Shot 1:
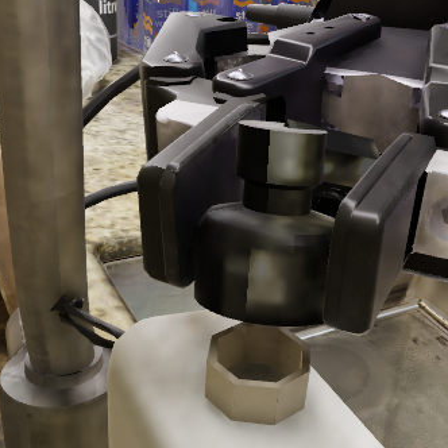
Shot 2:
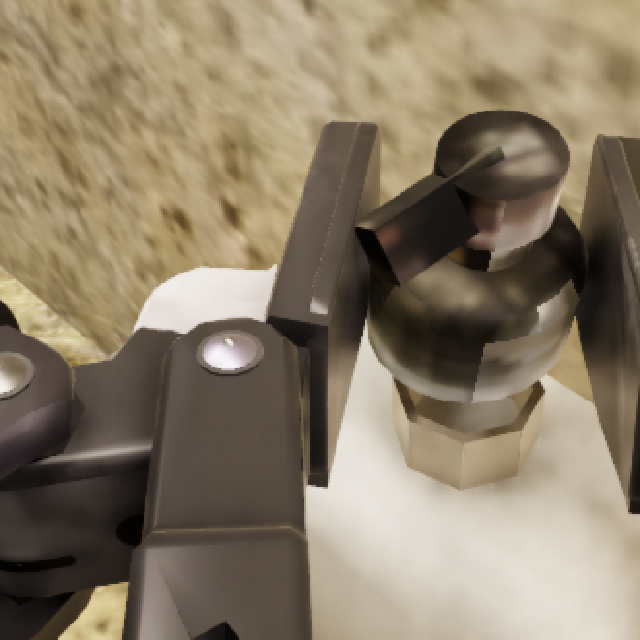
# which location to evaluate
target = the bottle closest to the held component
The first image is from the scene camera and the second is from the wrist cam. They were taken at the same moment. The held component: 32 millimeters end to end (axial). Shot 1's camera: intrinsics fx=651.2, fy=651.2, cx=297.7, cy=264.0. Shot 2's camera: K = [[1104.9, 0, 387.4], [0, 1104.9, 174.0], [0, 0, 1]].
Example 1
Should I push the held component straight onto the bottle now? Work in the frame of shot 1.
Not yet. Tilt the held component's back end 12° toward the viewer, pivoting on its bottom. Then guide it straight on.
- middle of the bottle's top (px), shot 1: [259, 352]
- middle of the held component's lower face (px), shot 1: [267, 302]
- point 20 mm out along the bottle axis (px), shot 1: [270, 258]
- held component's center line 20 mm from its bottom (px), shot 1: [277, 190]
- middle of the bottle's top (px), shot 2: [467, 383]
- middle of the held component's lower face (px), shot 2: [467, 321]
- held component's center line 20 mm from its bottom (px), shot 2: [489, 216]
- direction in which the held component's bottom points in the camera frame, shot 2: [-0.07, 0.68, 0.73]
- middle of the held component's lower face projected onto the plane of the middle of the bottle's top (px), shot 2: [464, 383]
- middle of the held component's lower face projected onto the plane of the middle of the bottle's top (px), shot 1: [262, 353]

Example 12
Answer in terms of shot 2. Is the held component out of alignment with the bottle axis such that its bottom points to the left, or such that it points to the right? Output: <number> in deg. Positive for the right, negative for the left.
-5

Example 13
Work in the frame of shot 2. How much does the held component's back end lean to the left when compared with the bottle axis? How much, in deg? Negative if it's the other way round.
-5
